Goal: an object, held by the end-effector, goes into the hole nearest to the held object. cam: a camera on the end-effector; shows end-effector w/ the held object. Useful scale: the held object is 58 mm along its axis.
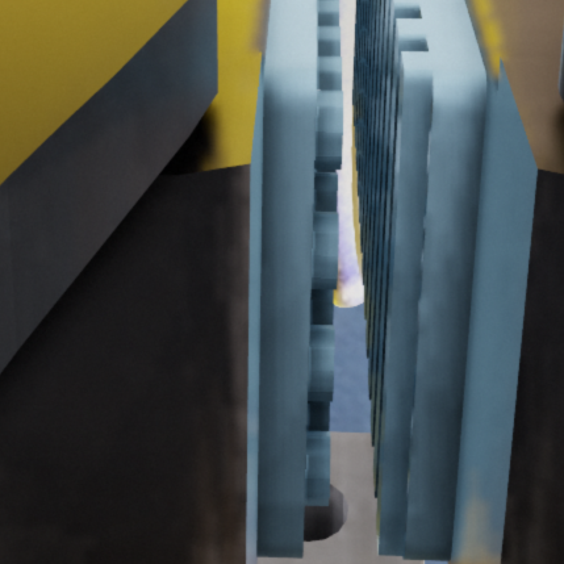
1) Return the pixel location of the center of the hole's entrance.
(302, 510)
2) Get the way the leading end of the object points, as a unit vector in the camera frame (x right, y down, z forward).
[0.04, 0.90, 0.42]
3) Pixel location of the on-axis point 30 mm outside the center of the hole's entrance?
(287, 238)
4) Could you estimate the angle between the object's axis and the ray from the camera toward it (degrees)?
62°
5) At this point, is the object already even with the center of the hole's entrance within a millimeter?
no
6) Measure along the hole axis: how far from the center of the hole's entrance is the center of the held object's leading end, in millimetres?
20.3 mm
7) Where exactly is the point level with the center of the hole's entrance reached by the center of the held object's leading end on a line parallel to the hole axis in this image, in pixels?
(352, 476)
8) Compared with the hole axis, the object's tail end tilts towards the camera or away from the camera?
away
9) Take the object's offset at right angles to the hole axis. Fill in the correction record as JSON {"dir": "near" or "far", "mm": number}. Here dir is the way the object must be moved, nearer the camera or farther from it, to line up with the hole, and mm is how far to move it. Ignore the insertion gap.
{"dir": "near", "mm": 3.8}
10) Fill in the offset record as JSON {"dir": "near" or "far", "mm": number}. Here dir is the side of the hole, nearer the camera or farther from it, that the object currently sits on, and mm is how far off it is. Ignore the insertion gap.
{"dir": "far", "mm": 3.8}
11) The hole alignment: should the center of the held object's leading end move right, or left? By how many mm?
left, 4.5 mm
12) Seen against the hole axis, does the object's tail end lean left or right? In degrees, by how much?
right, 1°
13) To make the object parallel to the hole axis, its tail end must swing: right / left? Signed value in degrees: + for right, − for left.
-1
